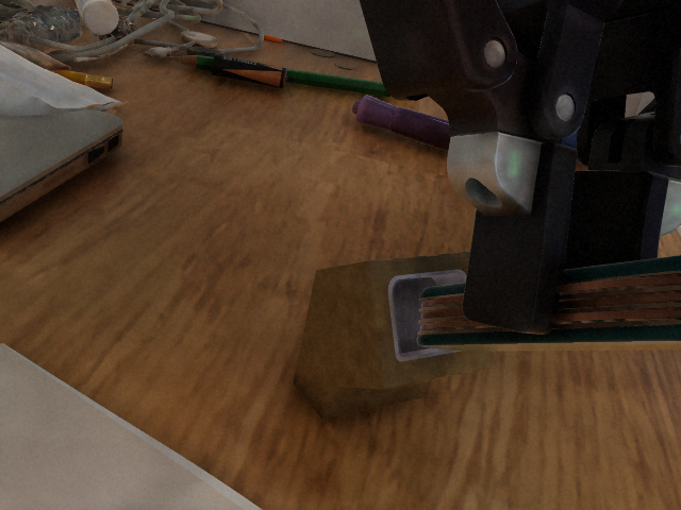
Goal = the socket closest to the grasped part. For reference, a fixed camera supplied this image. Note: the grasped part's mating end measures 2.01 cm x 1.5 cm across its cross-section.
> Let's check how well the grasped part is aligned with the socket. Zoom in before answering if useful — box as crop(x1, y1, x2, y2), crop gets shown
crop(271, 100, 681, 510)
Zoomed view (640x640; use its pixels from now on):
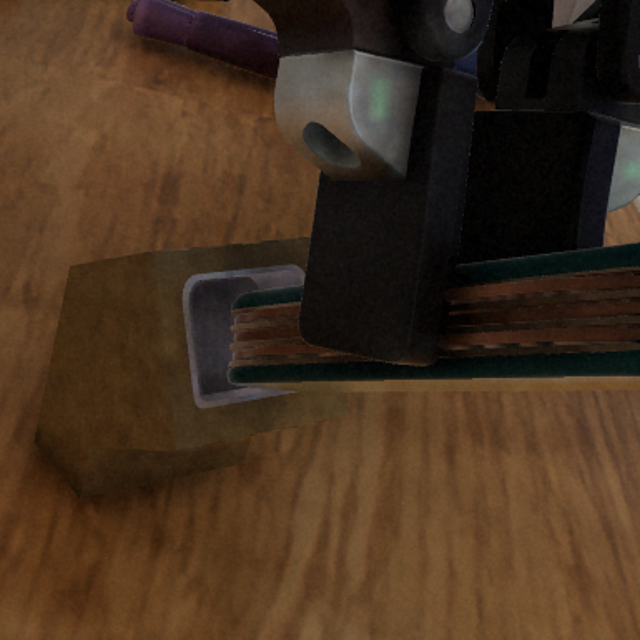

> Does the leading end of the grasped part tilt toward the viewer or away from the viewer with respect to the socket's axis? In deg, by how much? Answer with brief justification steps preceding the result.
Leading end at (253, 345)
50 mm back along its center line: (477, 331)
If it were straight, that would be at (484, 331)
The difference has a component of 6.6 px toward the viewer
At about 5.11 px/mm, that's 6.6 / 5.11 = 1.3 mm
Its rear end leans asin(1.3 / 50) = 1° that way, so its leading end points away from the viewer
Answer: Away, 1°

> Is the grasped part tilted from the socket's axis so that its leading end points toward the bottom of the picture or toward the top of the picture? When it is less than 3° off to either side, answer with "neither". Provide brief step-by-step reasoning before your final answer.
Leading end at (253, 345)
50 mm back along its center line: (477, 331)
If it were straight, that would be at (484, 331)
The difference has a component of 0.8 px toward the top of the picture
At about 7.41 px/mm, that's 0.8 / 7.41 = 0.1 mm
Its rear end leans asin(0.1 / 50) = 0° that way
Answer: neither

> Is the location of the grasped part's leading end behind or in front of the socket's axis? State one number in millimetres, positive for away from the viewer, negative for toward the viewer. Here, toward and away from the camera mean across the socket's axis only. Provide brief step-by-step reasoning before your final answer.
Leading end at (253, 345), socket at (253, 333)
Gap along the axis ≈ 0.7 mm
Pushed straight in, it lands at (251, 345)
Its miss has a component of 2.7 px toward the viewer
Scale that way ≈ 4.64 px/mm
Offset = 2.7 / 4.64 = 0.6 mm
Answer: -0.6

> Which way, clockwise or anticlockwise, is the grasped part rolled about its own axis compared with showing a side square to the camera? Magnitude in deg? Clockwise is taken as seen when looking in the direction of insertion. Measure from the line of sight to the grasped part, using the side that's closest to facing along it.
Clockwise, 8°

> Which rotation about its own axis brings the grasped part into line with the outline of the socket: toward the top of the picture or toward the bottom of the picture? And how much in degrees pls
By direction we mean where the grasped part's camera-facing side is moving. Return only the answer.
Down, 12°

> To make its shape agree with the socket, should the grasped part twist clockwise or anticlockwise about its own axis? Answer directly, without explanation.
Anticlockwise

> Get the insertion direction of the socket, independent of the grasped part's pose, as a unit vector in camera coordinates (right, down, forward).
[-0.53, 0.11, 0.84]

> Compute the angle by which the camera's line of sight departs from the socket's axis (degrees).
38°

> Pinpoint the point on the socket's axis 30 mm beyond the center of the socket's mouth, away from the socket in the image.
(378, 324)

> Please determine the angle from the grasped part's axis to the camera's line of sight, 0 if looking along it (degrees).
37°

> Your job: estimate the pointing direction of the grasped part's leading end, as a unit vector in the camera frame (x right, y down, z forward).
[-0.50, 0.11, 0.86]

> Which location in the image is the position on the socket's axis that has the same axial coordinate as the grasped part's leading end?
(255, 333)
